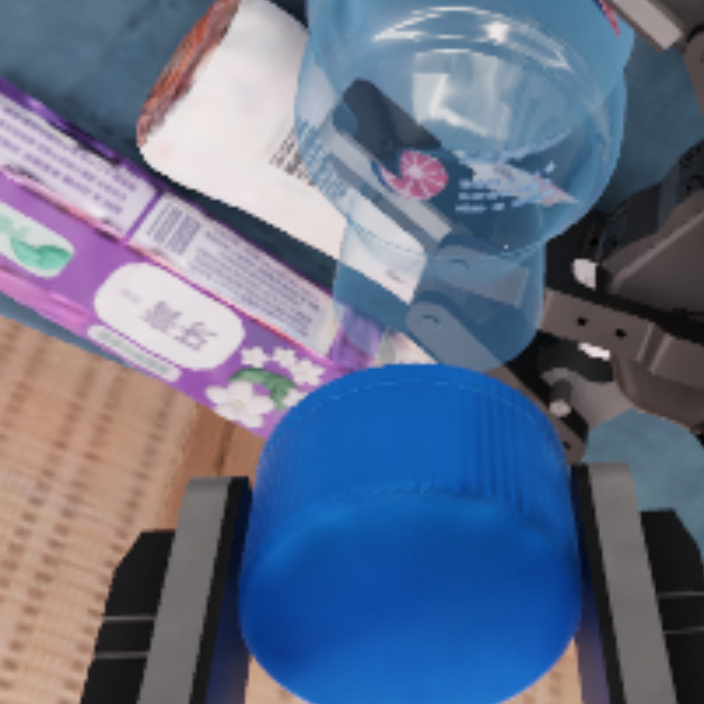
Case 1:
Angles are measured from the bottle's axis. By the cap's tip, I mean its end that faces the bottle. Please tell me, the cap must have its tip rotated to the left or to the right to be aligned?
To the right.
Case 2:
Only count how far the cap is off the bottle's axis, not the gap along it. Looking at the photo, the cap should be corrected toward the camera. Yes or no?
No
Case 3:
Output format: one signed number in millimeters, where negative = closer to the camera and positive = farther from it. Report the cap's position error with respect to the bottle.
-5.4
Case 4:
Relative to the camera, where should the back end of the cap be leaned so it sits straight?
Away from the camera
